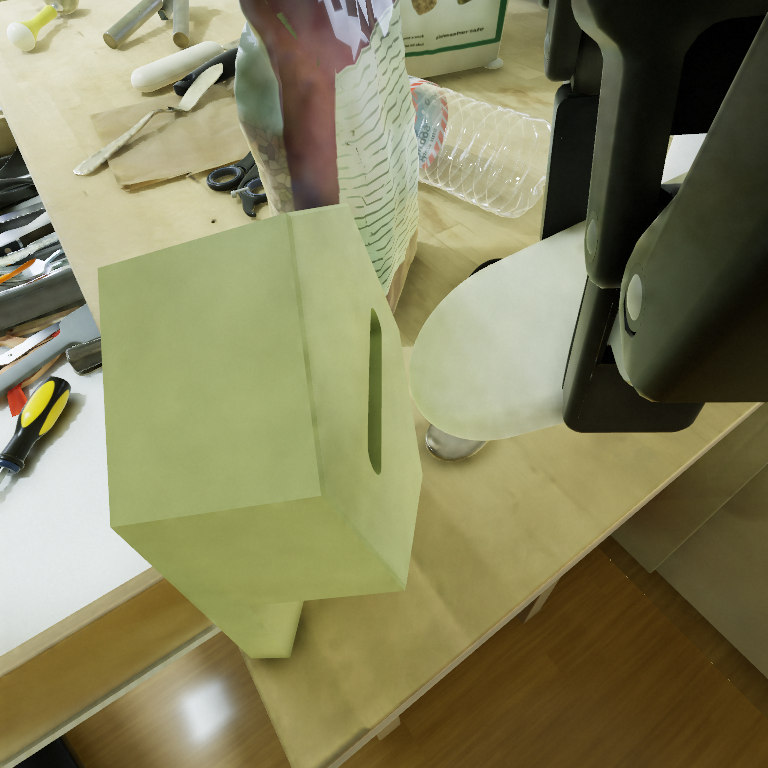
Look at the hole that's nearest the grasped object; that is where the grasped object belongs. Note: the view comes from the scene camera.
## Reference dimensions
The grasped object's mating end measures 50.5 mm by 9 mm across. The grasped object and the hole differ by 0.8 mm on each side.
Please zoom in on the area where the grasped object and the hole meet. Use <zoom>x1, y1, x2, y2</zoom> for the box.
<zoom>290, 280, 570, 560</zoom>
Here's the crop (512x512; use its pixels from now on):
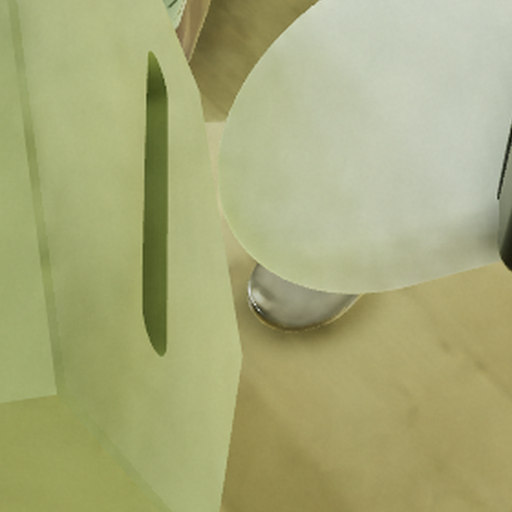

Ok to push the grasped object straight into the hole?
No. Swing the grasped object's rear end 9 degrees toward the bottom of the picture and 19 degrees away from the viewer, pivoting on its leading end. Shift the grasped object 0.8 mm toward the viewer. Then guide it straight in.
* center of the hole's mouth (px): (156, 187)
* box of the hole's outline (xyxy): [142, 50, 167, 353]
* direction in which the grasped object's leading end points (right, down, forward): [-0.79, 0.31, 0.53]
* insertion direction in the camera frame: [-0.95, 0.19, 0.23]
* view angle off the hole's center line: 76 degrees
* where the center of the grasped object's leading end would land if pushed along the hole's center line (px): (157, 187)
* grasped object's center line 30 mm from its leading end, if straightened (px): (443, 130)
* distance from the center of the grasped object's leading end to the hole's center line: 0.8 mm
